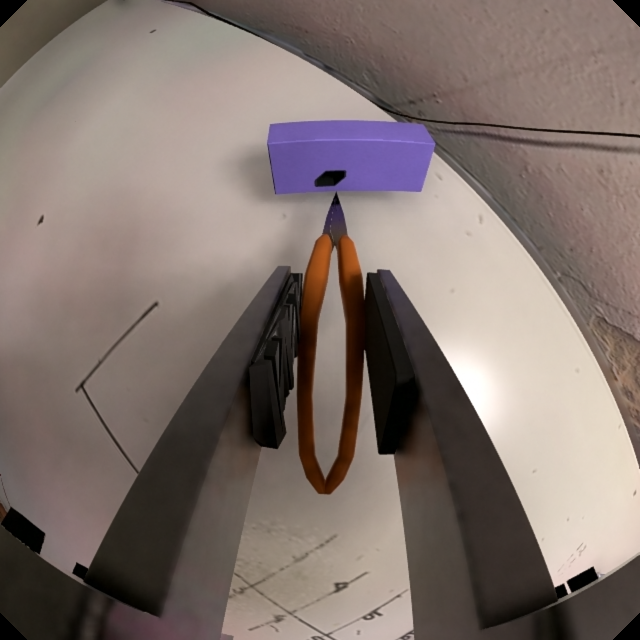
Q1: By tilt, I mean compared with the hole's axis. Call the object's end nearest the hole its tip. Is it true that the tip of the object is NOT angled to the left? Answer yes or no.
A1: yes
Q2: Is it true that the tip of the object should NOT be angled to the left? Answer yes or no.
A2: no
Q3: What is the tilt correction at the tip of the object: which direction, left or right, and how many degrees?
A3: Left, 6°
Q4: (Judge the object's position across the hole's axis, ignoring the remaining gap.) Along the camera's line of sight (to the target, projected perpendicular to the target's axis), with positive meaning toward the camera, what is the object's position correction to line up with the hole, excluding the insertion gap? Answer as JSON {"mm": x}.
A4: {"mm": 6.0}
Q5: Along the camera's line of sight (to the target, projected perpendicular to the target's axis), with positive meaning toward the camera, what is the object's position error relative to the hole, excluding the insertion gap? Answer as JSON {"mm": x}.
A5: {"mm": -6.0}
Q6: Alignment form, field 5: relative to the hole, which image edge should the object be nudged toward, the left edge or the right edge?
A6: Left edge
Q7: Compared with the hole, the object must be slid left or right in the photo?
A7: Left
